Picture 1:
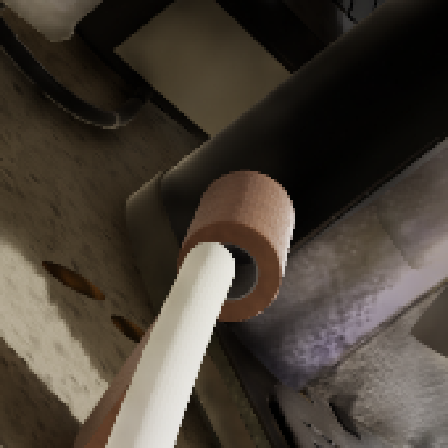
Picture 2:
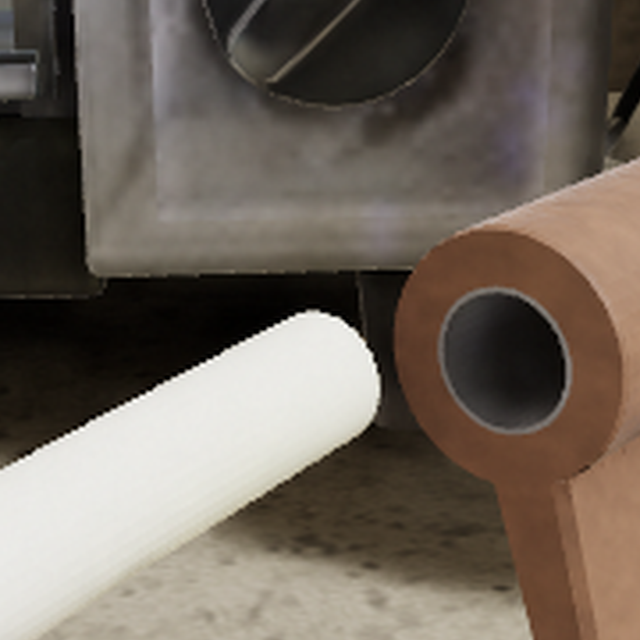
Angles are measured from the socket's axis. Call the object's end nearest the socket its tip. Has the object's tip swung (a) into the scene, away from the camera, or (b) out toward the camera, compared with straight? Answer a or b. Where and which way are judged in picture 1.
b
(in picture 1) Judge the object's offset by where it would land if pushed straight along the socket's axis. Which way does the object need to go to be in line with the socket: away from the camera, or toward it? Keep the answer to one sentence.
It needs to go away from the camera.
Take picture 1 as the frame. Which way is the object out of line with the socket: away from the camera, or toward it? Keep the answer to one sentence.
It is out of line toward the camera.
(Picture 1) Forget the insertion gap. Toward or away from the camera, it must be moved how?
Away from the camera
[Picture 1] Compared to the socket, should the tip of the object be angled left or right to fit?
Left.
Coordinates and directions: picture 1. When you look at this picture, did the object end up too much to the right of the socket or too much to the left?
left
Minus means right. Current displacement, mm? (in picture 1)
3.8 mm
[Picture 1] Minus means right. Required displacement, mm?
-3.8 mm
